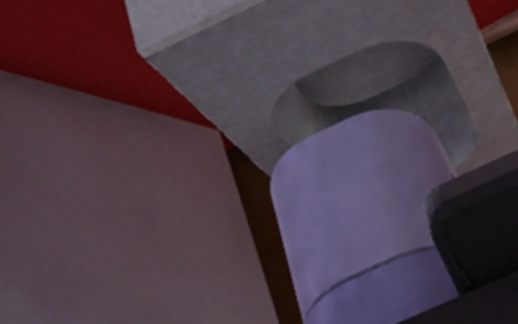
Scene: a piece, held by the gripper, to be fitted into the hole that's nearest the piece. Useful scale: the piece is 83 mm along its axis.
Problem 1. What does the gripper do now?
Swing the piece's tail end 10 degrees farther from the camera, pivoting on its leading end. Shift the piece 3 mm right and 1 mm farther from the camera. Then slide it straight in.
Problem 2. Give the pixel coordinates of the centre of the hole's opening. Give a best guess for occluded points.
(383, 131)
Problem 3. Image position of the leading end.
(382, 205)
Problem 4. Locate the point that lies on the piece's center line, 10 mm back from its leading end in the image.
(403, 267)
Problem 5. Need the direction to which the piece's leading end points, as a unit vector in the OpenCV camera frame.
[-0.27, -0.78, 0.56]
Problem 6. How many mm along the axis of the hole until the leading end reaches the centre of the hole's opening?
11 mm
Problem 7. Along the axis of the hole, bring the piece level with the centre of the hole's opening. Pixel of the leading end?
(359, 137)
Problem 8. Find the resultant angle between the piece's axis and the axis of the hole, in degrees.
10 degrees
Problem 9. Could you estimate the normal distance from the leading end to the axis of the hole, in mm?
3 mm
